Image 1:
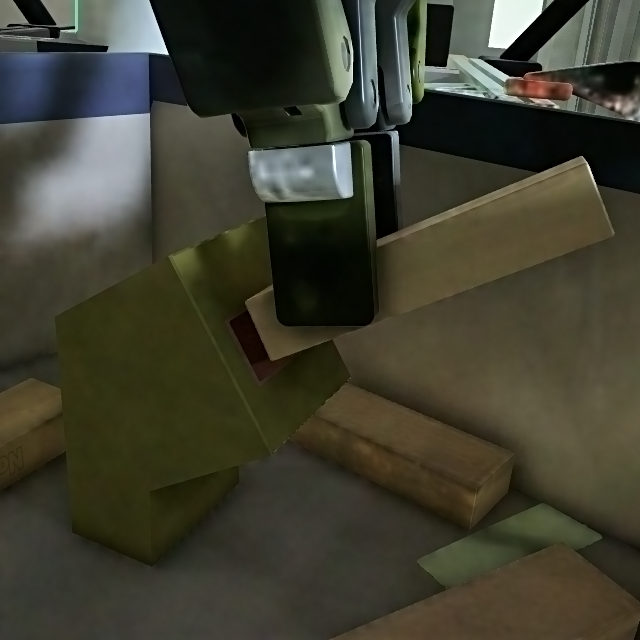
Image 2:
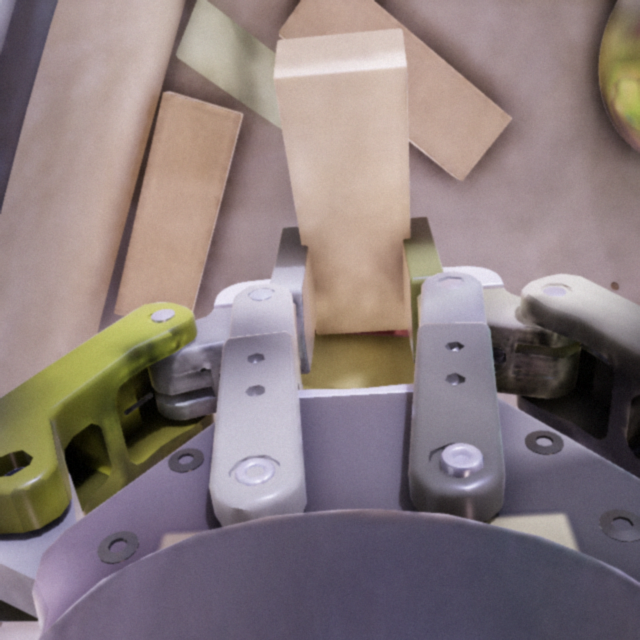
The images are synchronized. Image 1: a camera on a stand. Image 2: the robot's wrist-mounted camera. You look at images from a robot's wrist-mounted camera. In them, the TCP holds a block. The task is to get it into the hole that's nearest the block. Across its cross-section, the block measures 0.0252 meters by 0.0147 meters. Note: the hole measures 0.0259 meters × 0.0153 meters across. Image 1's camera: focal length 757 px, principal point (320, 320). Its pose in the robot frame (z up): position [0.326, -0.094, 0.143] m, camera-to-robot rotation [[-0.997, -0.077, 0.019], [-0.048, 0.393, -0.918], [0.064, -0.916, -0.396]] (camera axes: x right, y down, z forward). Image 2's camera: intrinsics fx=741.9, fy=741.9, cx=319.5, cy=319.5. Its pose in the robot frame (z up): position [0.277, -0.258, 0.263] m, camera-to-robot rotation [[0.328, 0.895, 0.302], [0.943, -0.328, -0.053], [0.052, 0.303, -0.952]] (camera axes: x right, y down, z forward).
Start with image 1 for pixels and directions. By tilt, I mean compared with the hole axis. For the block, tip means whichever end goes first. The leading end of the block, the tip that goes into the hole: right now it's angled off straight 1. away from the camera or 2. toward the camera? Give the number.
2
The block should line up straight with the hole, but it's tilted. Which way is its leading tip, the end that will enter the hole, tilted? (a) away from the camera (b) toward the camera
b
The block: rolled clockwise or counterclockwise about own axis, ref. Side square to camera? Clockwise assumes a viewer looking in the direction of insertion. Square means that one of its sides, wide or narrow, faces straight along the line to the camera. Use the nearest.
counterclockwise
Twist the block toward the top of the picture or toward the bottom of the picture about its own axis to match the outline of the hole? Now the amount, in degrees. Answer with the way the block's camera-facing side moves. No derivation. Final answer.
down, 1 degree
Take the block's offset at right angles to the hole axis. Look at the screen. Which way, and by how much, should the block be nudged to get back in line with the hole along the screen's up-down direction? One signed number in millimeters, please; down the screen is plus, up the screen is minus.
+3 mm
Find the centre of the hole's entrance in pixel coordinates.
(272, 332)
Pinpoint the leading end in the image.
(276, 317)
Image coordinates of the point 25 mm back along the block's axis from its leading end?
(371, 280)
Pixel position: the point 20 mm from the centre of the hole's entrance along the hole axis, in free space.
(339, 304)
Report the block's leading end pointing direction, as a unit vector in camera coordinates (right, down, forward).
[-0.87, 0.33, 0.36]
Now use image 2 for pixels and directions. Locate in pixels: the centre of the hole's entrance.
(361, 310)
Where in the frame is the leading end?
(363, 312)
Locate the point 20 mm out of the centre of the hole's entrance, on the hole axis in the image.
(372, 260)
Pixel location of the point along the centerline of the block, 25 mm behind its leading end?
(357, 243)
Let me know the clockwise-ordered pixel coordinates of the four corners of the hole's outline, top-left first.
(314, 287), (406, 292), (410, 335), (314, 330)
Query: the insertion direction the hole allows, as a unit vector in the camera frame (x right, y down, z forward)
[-0.09, 0.63, 0.77]
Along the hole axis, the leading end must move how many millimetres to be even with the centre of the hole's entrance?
3 mm
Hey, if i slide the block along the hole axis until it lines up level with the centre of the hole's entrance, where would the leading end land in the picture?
(362, 318)
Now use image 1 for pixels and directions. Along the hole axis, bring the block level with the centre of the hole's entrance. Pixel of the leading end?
(267, 321)
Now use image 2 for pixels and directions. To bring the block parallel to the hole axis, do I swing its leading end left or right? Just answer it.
left
